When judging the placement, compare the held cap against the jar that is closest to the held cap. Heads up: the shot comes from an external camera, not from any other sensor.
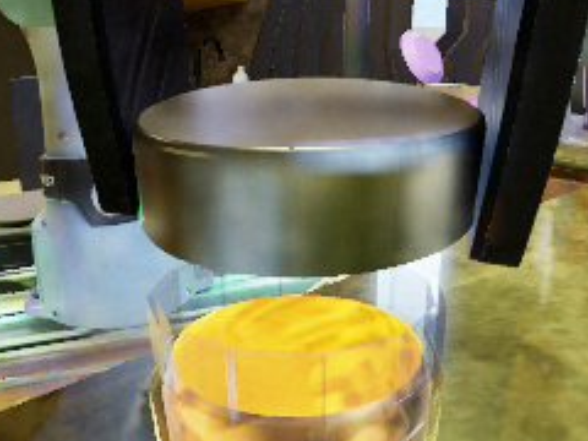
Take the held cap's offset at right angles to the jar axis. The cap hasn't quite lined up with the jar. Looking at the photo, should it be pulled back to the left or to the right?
It should be pulled back to the left.
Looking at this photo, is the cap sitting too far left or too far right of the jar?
It's sitting too far right.
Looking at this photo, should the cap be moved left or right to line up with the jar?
It should be moved left.
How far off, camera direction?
4.4 mm too far from the camera.
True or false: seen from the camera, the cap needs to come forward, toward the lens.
True
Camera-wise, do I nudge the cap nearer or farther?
nearer
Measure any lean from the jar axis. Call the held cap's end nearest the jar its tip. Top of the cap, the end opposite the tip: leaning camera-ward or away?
Camera-ward
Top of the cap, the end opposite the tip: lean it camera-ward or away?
Away
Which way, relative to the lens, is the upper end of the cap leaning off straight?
Toward the lens
